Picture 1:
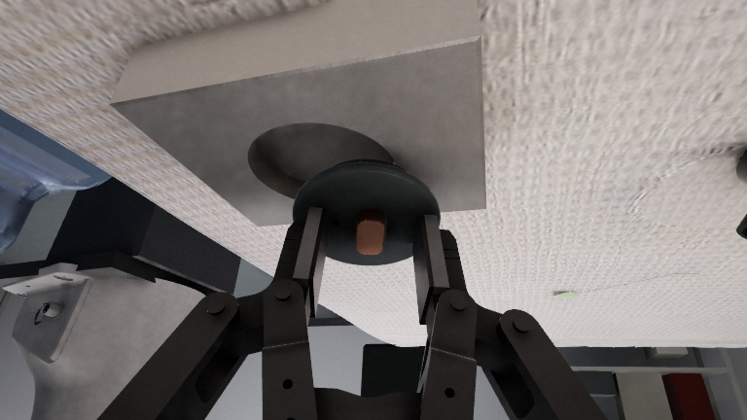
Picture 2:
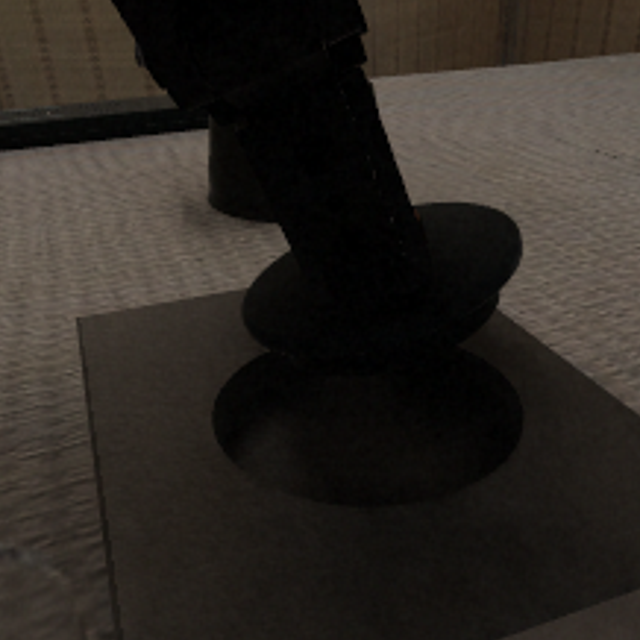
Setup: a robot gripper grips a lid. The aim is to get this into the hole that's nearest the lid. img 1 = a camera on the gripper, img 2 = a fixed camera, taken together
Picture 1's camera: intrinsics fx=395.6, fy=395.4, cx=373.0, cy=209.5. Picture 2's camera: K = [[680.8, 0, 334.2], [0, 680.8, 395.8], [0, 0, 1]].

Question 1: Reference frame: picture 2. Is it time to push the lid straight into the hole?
No. Tilt the lid's tail end 15.6° to the right, pivoting on its leading end. Shift the lid 4.6 mm to the left and 20.4 mm nearer to the camera. Then slide it straight in.
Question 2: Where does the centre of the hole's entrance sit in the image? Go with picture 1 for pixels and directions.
(323, 171)
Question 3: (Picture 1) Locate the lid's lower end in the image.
(367, 202)
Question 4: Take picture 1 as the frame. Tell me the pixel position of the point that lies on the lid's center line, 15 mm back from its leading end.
(365, 228)
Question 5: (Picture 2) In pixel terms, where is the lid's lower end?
(388, 313)
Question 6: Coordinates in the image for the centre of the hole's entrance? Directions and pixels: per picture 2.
(366, 402)
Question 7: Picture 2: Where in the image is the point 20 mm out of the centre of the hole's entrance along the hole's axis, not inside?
(366, 314)
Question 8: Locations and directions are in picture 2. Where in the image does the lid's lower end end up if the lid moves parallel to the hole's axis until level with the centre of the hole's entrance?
(388, 353)
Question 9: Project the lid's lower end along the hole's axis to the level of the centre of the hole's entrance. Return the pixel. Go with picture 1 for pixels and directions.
(368, 182)
